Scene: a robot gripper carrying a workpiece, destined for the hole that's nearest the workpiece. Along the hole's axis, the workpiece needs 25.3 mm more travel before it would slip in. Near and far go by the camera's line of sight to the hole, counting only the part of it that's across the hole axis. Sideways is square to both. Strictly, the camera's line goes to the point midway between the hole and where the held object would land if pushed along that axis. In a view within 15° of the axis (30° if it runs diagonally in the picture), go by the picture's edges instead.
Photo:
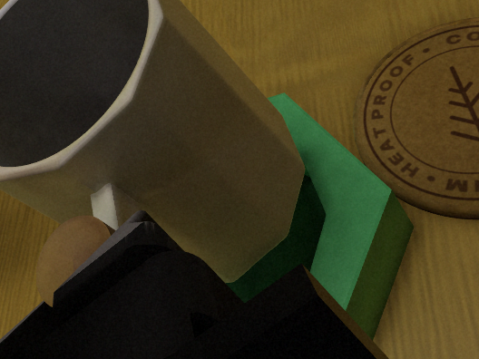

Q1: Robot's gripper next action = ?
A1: Tilt the workpiece's tail end 4° up in the image, pivoting on its leading end. Shift the workpiece 0.0067 m down in the image. Then guide it straight in.
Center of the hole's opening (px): (222, 225)
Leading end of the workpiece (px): (206, 188)
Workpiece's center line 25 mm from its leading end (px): (175, 163)
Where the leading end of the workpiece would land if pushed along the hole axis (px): (232, 214)
